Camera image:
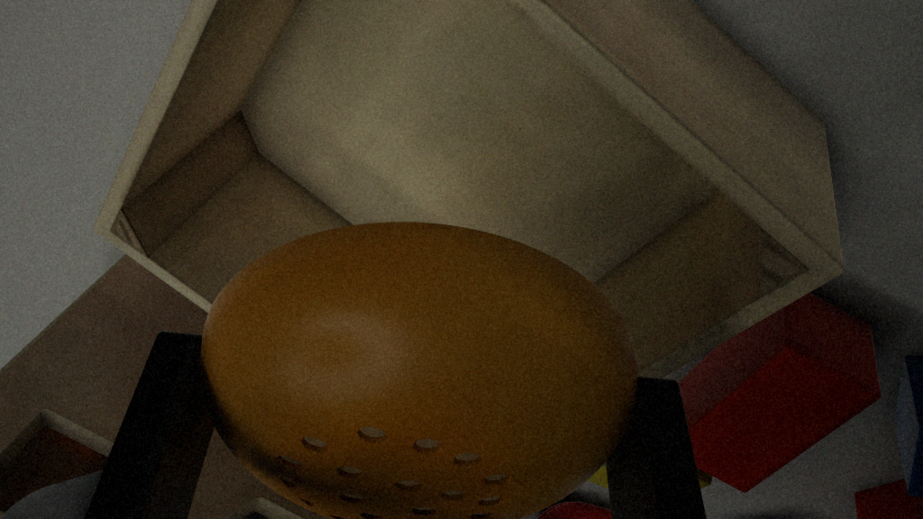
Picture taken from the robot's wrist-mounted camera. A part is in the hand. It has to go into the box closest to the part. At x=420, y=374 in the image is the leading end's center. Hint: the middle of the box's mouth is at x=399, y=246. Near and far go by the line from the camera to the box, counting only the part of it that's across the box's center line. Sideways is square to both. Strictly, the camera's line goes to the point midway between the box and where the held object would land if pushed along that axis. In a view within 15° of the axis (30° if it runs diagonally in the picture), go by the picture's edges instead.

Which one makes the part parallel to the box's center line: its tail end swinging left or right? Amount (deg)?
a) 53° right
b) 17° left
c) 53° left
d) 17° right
b

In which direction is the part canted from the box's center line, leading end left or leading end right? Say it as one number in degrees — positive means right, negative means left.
-17

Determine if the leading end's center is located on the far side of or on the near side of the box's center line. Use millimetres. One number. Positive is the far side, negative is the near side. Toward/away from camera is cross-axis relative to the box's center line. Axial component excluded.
-17

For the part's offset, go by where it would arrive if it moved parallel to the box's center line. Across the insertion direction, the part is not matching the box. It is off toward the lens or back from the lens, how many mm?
Toward the lens, 17 mm.

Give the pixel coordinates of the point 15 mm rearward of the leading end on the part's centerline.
x=412, y=453

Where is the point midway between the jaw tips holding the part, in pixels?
x=422, y=352

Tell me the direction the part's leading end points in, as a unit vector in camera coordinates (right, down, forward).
[0.04, -0.71, 0.70]

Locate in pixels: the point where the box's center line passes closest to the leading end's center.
x=314, y=384

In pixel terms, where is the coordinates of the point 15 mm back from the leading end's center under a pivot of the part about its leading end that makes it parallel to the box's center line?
x=387, y=443

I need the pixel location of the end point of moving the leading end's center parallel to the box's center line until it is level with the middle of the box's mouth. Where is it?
x=489, y=229
